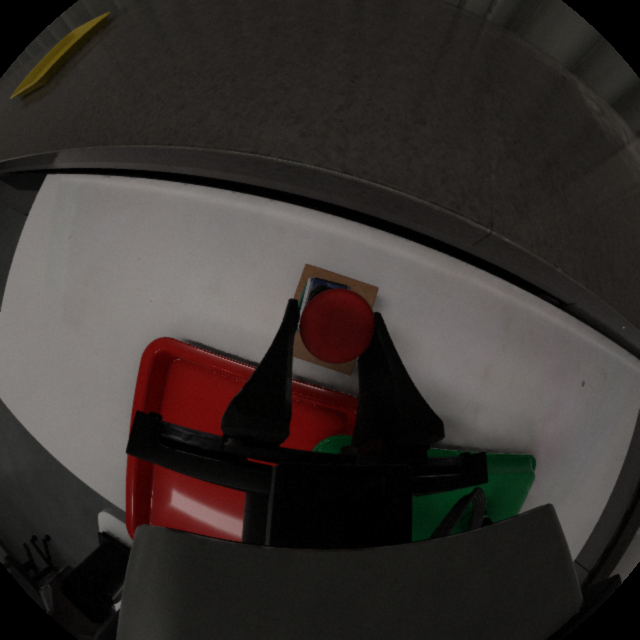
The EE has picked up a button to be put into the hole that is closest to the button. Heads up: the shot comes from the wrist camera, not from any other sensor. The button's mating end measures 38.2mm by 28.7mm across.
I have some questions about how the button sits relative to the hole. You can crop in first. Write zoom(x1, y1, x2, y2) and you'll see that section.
zoom(260, 220, 420, 380)
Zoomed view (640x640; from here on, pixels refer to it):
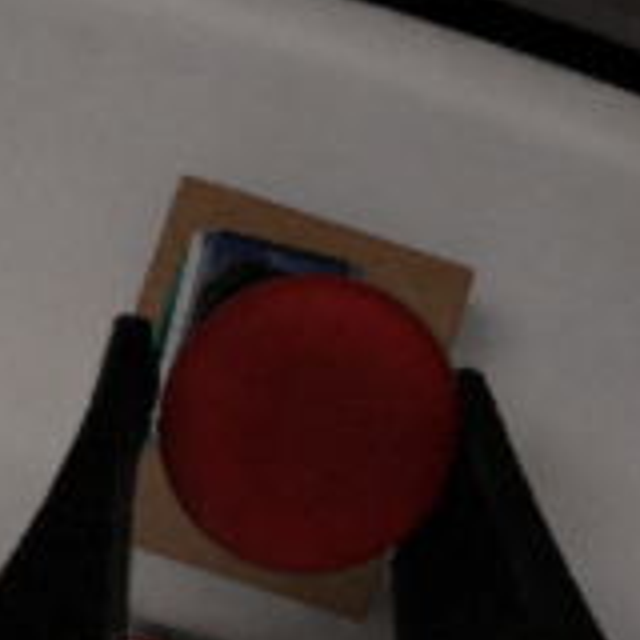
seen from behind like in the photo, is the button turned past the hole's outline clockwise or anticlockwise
anticlockwise
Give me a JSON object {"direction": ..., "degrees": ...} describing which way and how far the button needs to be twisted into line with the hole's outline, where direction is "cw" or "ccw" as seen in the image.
{"direction": "cw", "degrees": 5}
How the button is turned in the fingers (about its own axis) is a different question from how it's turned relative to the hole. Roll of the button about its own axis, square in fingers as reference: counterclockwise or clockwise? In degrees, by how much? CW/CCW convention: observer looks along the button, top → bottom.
3 deg clockwise
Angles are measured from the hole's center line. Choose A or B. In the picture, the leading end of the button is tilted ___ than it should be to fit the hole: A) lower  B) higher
B
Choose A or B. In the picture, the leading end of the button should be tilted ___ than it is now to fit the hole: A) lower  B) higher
A
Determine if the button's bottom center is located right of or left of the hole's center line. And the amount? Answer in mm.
4 mm right
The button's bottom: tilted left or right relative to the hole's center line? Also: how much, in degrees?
7 deg left
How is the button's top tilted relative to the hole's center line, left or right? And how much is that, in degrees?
7 deg right
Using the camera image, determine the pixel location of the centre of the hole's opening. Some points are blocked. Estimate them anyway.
(228, 360)
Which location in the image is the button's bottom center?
(245, 339)
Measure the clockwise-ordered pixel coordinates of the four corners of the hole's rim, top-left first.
(189, 249), (327, 294), (267, 474), (128, 427)
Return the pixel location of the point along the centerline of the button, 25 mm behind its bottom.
(264, 363)
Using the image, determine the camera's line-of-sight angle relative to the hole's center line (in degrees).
7
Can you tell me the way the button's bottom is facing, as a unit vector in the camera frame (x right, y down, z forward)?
[-0.12, -0.21, 0.97]
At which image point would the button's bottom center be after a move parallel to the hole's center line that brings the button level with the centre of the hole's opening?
(244, 363)
